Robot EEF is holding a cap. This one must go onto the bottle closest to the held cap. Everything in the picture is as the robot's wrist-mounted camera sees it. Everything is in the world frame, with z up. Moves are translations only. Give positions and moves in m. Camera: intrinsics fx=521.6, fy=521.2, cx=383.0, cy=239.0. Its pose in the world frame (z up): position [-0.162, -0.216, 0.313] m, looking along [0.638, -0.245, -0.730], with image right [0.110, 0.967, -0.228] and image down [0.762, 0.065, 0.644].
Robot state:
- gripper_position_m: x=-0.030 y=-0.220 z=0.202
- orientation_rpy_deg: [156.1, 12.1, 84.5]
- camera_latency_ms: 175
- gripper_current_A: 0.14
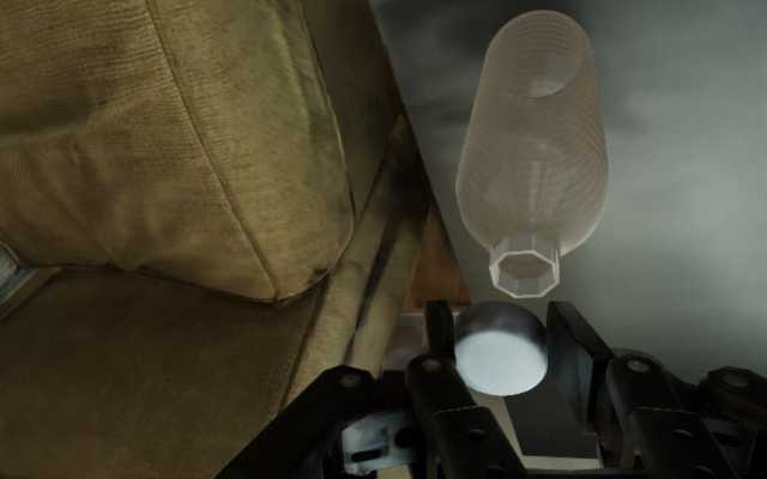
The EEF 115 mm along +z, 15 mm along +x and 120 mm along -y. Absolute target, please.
x=-0.015 y=-0.340 z=0.317

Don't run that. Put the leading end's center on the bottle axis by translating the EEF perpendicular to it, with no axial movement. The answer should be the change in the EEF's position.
x=-0.002 y=0.007 z=0.000
